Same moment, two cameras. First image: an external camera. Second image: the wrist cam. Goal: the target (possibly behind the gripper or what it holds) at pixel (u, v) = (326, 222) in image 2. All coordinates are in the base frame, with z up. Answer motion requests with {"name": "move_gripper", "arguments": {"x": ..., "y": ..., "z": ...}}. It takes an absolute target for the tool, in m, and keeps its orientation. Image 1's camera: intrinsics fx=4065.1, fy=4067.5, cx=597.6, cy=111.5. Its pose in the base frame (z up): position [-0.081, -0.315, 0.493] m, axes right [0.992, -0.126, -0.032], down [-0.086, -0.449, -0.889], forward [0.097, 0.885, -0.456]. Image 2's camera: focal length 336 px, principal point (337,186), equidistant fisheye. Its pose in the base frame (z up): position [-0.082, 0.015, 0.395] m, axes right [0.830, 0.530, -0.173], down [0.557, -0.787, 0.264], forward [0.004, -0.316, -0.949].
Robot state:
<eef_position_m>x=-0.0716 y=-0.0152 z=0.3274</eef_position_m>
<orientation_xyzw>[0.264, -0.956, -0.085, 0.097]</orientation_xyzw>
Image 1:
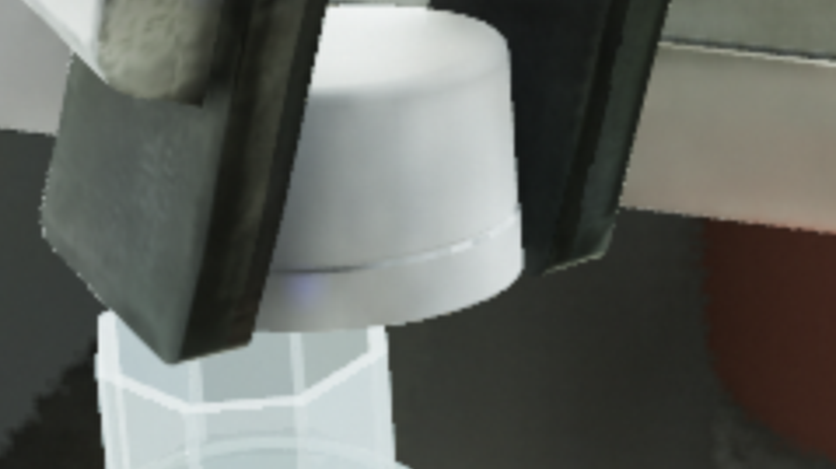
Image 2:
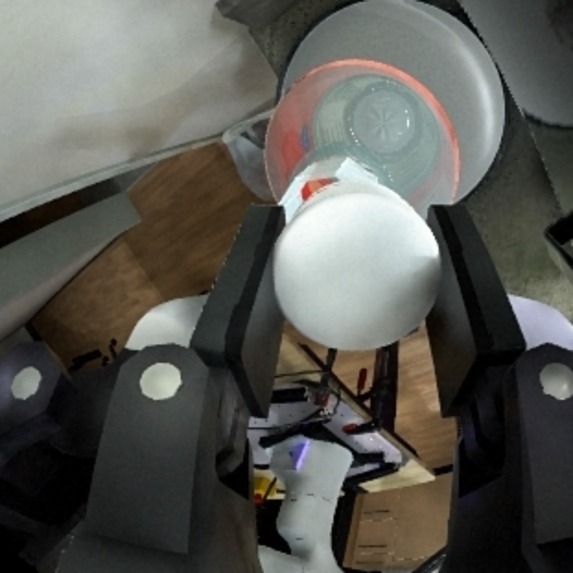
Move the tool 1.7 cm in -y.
{"name": "move_gripper", "arguments": {"x": -0.0716, "y": -0.0322, "z": 0.3274}}
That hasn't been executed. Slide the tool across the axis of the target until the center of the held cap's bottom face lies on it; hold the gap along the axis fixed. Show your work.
Now at x=-0.0716 y=-0.0152 z=0.3274
Move by x=-0.0084 y=-0.0005 z=0.0000
x: -0.0716 - 0.0084 = -0.0800
y: -0.0152 - 0.0005 = -0.0157
z: 0.3274 + 0.0000 = 0.3274
=> {"name": "move_gripper", "arguments": {"x": -0.0800, "y": -0.0157, "z": 0.3274}}
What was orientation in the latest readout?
[0.264, -0.956, -0.085, 0.097]
